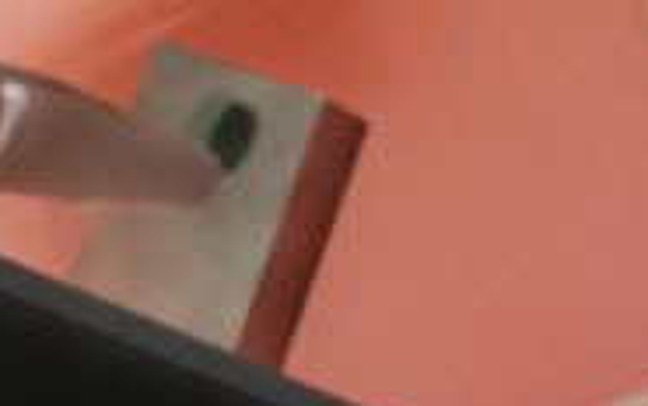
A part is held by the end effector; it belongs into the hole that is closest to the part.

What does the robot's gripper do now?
Swing the part's back end 3.6° toward the top of the picture and 3.0° away from the viewer, pivoting on its leading end. Move the part 6.5 mm toward the top of the picture and 4.5 mm away from the viewer. Then push it straight in.
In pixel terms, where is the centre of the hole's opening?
(219, 131)
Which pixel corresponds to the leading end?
(192, 175)
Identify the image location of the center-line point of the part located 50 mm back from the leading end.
(52, 164)
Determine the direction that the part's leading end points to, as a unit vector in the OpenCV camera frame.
[0.39, 0.17, 0.91]
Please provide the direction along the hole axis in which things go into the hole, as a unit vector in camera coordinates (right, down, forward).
[0.41, 0.24, 0.88]
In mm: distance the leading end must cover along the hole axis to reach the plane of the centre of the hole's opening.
18.6 mm
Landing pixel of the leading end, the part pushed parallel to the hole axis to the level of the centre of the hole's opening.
(234, 188)
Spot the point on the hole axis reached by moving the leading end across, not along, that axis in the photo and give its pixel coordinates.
(176, 114)
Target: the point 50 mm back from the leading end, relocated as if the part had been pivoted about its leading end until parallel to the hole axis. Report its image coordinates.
(40, 126)
